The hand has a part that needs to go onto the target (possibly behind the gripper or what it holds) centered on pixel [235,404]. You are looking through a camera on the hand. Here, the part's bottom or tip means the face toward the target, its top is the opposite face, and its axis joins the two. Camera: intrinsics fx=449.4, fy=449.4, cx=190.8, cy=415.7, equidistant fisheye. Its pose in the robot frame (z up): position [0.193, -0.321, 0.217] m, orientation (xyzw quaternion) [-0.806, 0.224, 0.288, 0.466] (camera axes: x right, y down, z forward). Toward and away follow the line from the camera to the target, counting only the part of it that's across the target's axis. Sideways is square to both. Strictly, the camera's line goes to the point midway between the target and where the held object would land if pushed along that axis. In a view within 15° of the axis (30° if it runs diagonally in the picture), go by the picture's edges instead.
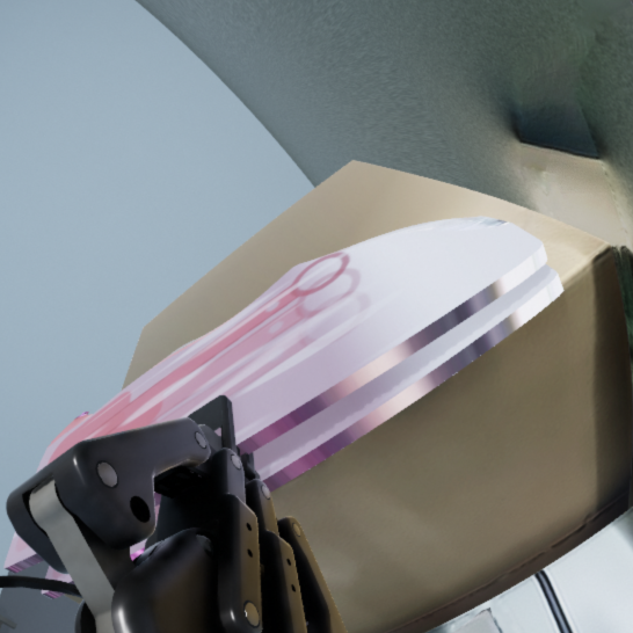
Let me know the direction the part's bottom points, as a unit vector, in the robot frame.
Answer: [-0.04, 0.06, -1.00]

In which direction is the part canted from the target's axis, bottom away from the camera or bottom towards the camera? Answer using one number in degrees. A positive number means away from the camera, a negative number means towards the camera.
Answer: +4

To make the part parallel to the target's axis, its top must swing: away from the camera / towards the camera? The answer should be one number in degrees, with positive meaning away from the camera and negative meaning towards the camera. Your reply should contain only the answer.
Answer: +4

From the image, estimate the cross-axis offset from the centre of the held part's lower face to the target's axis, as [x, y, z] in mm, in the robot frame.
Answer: [0.7, 0.4, 0.0]

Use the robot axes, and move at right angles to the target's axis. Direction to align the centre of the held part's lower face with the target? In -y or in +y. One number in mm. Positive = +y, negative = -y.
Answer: +0.4
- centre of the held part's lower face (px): x=213, y=385
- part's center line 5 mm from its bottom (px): x=207, y=378
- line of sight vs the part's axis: 63 deg
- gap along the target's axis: 15.5 mm
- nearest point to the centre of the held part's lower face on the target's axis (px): x=214, y=383
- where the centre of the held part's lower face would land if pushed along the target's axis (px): x=234, y=405
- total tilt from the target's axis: 4 deg
